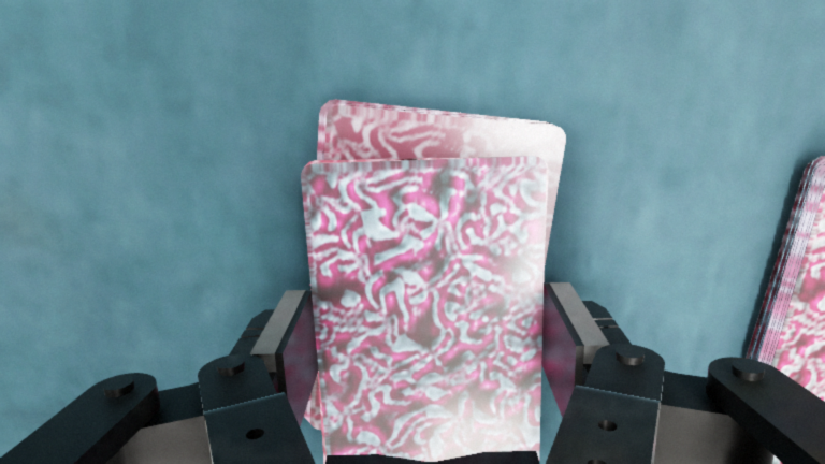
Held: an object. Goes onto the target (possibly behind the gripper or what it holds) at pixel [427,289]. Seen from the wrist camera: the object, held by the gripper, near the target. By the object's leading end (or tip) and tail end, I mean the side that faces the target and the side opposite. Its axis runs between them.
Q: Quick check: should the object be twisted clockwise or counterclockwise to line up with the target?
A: clockwise
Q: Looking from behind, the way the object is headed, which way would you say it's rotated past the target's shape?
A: Counterclockwise.
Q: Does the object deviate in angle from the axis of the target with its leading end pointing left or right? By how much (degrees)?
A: 0.8° right
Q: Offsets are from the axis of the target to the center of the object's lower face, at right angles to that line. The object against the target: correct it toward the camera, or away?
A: toward the camera
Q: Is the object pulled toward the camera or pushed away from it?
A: pushed
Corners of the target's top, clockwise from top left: (322,101), (570,125), (515,447), (304,429)
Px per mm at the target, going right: 3.9
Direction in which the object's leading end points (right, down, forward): [0.01, -0.28, 0.96]
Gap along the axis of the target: 3 mm
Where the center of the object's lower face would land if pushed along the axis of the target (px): (427,326)
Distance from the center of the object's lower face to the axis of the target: 10 mm
